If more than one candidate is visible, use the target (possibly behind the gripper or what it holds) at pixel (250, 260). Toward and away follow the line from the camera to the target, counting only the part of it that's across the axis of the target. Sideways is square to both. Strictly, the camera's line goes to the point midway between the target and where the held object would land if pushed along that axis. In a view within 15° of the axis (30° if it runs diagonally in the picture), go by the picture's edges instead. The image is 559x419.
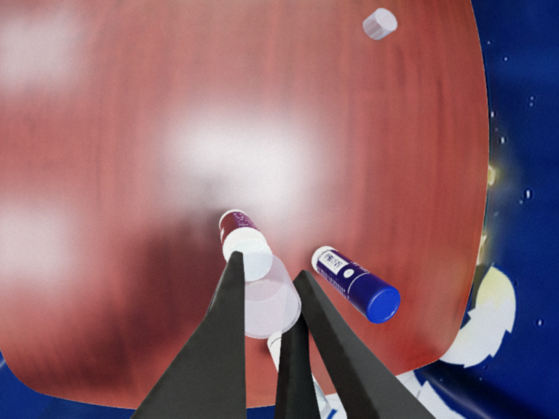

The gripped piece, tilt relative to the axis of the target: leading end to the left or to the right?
right

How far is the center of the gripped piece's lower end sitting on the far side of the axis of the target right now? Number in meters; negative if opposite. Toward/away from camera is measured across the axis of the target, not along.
0.0016

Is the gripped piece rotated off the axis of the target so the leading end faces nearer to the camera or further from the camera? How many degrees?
5° nearer

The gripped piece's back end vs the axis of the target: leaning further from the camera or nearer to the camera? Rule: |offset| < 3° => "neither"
further

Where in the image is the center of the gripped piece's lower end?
(257, 278)

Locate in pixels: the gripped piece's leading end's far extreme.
(267, 300)

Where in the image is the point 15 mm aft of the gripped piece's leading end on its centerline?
(262, 297)

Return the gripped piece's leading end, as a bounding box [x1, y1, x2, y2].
[227, 250, 286, 303]

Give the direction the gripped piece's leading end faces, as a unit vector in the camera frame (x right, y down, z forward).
[-0.19, -0.25, 0.95]

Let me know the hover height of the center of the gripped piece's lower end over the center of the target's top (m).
0.0190

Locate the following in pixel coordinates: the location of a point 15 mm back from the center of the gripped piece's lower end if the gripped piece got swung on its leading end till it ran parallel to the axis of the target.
(264, 293)

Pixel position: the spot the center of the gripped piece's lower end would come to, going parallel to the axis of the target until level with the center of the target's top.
(250, 263)
